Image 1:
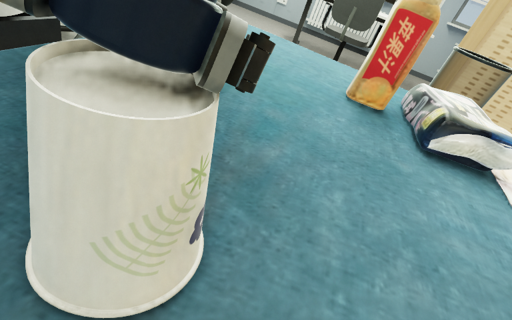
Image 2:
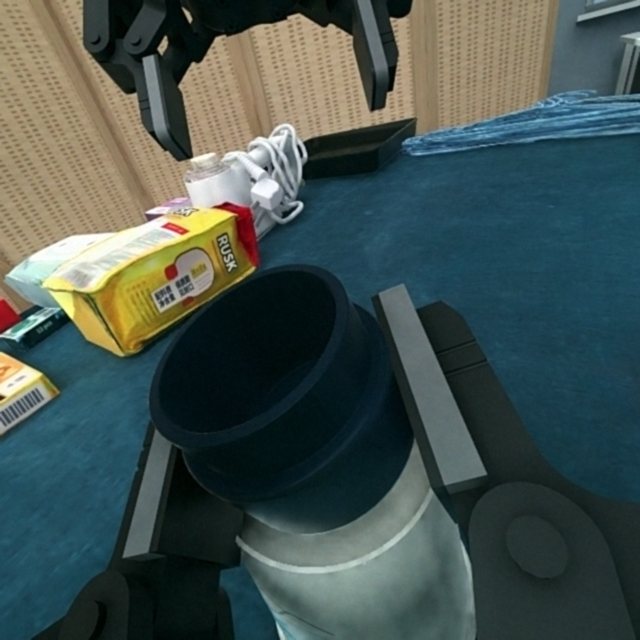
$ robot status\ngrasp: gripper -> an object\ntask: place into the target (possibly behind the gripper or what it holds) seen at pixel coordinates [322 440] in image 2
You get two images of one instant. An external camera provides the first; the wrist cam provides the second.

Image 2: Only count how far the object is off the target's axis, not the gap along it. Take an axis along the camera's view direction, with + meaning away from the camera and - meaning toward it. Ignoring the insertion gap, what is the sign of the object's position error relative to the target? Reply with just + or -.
-

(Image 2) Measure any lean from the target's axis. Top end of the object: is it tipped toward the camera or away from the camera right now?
toward

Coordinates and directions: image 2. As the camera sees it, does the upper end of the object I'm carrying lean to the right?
No

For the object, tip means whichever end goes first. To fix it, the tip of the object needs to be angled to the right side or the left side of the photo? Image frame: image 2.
It needs to be angled to the left side.

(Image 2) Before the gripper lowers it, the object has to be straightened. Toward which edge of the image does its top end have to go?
Right

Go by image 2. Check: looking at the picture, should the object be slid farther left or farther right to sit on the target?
Farther left
